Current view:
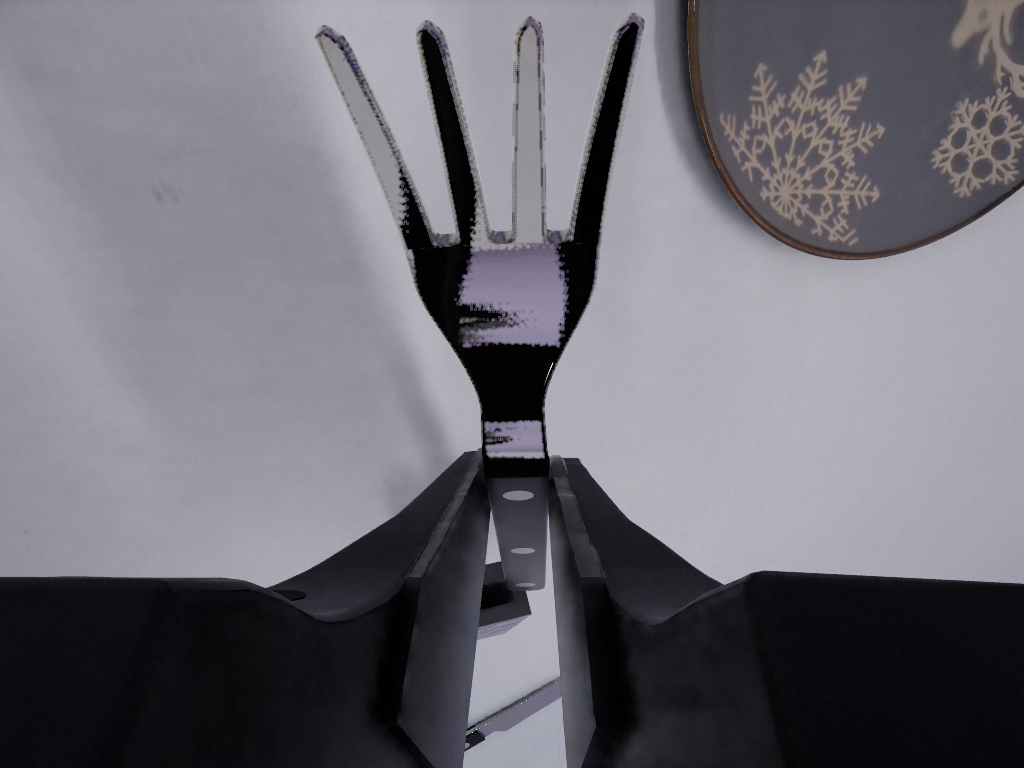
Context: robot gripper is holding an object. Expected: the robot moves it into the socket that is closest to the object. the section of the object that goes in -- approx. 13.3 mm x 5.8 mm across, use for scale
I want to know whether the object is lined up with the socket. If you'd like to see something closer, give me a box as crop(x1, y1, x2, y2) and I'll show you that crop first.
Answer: crop(430, 490, 610, 670)
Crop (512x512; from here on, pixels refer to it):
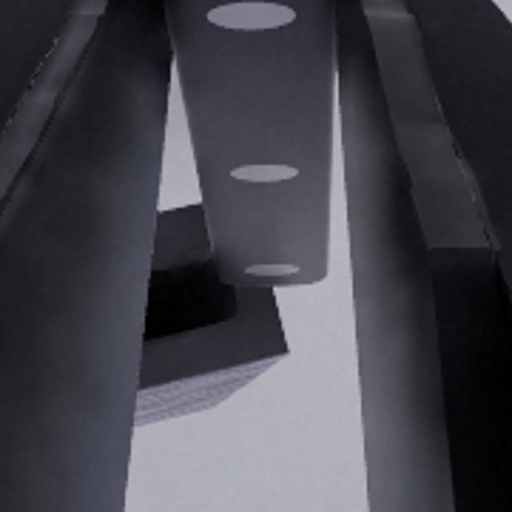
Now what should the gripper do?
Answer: Swing the object's rear end 12 degrees right, pivoting on its leading end. Roll it 14 degrees counterclockwise, as seen from its rear end. Move the object 10.7 mm left and 1.6 mm down in the image. Then slide it straight in.
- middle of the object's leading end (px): (272, 265)
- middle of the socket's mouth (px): (168, 295)
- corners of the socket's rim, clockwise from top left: (94, 273), (223, 243), (241, 317), (111, 349)
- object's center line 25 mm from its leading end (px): (269, 220)
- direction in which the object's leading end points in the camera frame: [0.03, 0.46, 0.89]
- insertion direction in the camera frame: [-0.18, 0.44, 0.88]
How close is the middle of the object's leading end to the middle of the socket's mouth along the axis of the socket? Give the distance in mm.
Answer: Hard to tell from nearly end-on: about 0 to 18 mm. A look from the side would settle it.
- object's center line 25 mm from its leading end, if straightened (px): (318, 222)
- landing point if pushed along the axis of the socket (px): (251, 285)
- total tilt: 12 degrees
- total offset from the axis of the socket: 10.8 mm
